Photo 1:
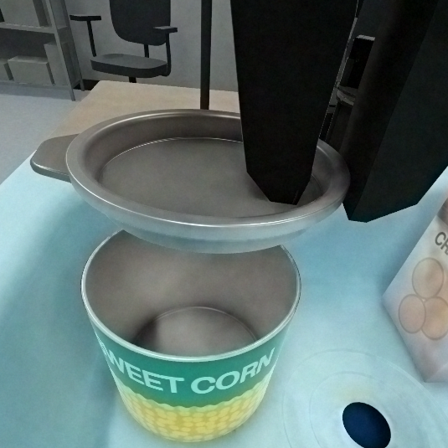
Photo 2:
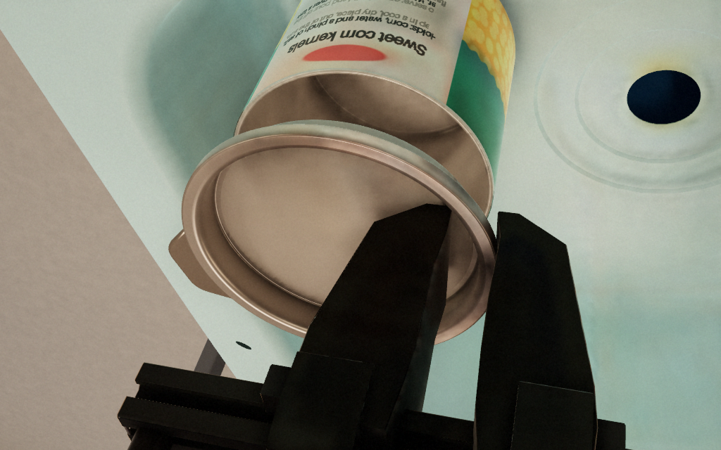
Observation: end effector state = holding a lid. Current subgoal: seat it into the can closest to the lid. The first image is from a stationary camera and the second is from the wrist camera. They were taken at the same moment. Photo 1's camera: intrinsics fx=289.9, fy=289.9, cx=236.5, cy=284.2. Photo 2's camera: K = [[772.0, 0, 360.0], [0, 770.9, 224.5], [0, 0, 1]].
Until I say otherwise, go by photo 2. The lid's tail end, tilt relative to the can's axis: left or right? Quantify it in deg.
0°
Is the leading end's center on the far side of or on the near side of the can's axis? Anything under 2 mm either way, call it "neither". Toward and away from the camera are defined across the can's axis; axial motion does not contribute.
near side
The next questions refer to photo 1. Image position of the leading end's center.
[213, 185]
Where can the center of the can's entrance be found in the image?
[196, 266]
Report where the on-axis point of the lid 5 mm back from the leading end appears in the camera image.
[214, 165]
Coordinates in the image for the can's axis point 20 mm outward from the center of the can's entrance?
[196, 203]
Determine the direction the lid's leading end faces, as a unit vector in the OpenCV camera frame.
[-0.09, 0.70, 0.71]
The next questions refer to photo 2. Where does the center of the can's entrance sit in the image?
[359, 180]
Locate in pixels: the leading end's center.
[346, 225]
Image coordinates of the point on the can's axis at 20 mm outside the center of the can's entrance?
[338, 245]
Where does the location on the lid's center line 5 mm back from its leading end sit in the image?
[339, 244]
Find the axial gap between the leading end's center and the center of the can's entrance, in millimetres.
21.2
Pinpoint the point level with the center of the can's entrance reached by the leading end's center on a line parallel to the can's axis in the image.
[369, 156]
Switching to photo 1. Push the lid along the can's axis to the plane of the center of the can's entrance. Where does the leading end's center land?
[210, 251]
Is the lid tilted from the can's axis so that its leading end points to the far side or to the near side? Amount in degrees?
1° to the far side
